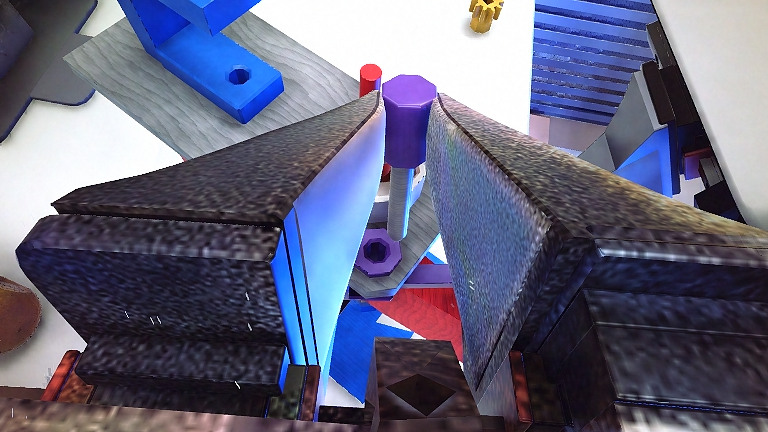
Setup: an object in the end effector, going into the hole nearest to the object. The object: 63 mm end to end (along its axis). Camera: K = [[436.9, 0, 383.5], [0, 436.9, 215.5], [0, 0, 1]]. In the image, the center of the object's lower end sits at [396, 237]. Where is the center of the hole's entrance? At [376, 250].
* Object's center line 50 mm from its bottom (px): [406, 129]
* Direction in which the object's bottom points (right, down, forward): [-0.03, 0.62, 0.78]
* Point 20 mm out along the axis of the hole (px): [379, 229]
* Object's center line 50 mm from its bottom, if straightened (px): [413, 164]
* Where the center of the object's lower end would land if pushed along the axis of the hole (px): [394, 244]
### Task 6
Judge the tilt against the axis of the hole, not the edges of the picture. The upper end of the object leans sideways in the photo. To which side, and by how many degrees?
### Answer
Left, 4°
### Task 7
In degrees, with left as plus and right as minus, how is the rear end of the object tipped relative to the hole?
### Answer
+4°
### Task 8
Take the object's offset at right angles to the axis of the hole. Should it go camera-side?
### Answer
Yes.
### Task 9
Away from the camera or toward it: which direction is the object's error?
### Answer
Away from the camera.
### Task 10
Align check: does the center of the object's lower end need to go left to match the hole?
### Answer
Yes
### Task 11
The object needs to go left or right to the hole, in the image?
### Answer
Left
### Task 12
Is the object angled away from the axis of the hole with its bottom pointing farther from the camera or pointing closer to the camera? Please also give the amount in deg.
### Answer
Closer, 13°
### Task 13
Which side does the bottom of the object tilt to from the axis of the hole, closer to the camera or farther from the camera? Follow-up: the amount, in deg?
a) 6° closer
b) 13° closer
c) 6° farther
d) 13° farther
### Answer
b
